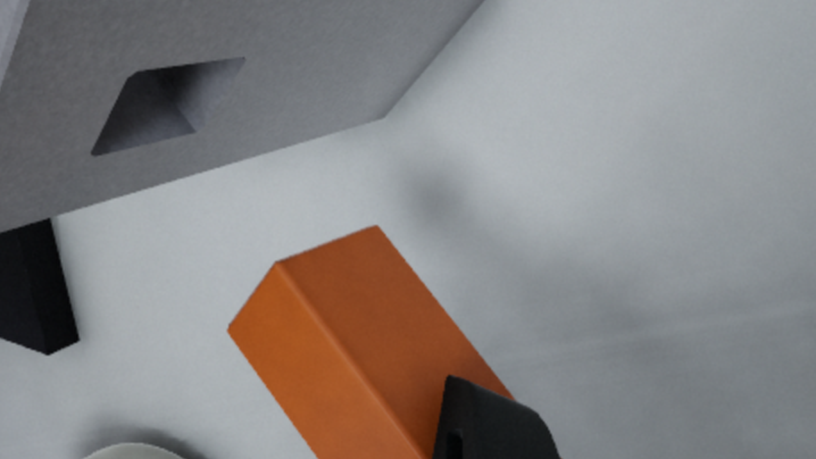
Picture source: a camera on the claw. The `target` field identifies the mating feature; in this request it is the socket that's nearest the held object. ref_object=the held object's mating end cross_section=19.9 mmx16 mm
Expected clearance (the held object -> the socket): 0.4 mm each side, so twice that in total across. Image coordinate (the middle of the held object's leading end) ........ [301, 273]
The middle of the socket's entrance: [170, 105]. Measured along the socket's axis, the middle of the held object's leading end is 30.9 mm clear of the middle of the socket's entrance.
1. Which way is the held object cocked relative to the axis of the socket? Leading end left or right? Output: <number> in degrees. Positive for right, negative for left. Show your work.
Leading end at [301, 273]
20 mm back along its center line: [393, 394]
If it were straight, that would be at [395, 393]
The difference has a component of 2.4 px left
At about 7.83 px/mm, that's 2.4 / 7.83 = 0.3 mm
Its rear end leans asin(0.3 / 20) = 1° that way, so its leading end points right
Final answer: 1

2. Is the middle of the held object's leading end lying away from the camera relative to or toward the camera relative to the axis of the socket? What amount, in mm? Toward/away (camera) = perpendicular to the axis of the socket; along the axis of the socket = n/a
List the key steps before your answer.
Leading end at [301, 273], socket at [170, 105]
Gap along the axis ≈ 30.9 mm
Pushed straight in, it lands at [163, 95]
Its miss has a component of 12.3 px toward the camera
Scale that way ≈ 3.44 px/mm
Offset = 12.3 / 3.44 = 3.6 mm
Final answer: Toward, 3.6 mm

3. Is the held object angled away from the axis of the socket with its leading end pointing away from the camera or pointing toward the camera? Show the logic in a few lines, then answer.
If it were straight, the held object would be seen about 80° from end-on
It's seen about 75° from end-on
Its rear end leans 80 - 75 = 5° toward the camera, so its leading end points away from the camera
Final answer: Away

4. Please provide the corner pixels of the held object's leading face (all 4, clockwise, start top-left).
[272, 258], [379, 219], [324, 284], [220, 330]

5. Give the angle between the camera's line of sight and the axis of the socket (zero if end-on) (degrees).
64 degrees

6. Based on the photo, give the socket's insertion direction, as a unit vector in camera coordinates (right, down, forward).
[-0.62, -0.78, 0.08]

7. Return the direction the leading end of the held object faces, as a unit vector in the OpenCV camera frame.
[-0.61, -0.77, 0.17]

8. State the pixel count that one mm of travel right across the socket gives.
7.2
